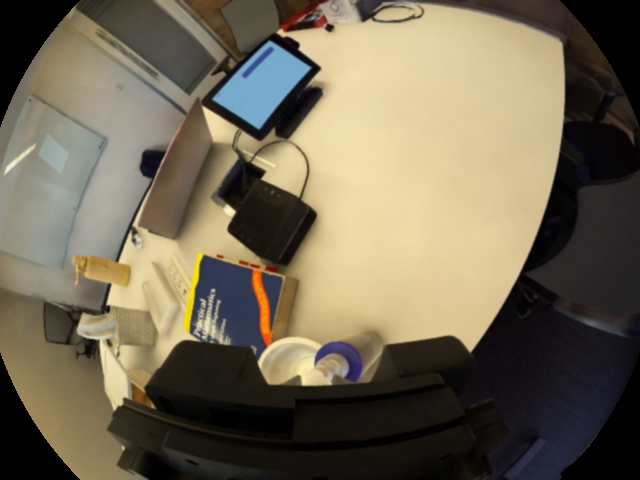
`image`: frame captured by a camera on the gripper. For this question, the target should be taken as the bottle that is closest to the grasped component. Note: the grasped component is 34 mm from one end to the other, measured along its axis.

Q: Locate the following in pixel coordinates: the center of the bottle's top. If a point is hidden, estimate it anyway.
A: (315, 379)
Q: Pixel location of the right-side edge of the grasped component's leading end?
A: (332, 390)
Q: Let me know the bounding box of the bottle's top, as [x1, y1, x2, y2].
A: [305, 369, 325, 388]
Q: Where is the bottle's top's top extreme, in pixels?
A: (315, 369)
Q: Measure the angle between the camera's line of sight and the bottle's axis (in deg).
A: 30
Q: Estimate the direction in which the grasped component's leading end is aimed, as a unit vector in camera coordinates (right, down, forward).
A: [-0.01, 0.43, 0.90]
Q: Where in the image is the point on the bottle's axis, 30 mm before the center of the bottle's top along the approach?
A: (296, 389)
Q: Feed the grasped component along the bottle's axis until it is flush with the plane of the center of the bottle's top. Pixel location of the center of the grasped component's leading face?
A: (326, 382)
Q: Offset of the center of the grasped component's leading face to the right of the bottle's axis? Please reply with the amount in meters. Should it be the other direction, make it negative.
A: 0.0100
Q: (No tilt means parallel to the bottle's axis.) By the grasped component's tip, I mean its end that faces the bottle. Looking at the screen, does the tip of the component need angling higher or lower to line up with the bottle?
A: Higher
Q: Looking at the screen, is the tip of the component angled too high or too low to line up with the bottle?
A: Too low
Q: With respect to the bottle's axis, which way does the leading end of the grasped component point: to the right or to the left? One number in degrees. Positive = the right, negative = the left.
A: -24
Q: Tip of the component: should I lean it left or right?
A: Right.
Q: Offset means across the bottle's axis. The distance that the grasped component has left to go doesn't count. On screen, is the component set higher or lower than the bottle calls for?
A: lower
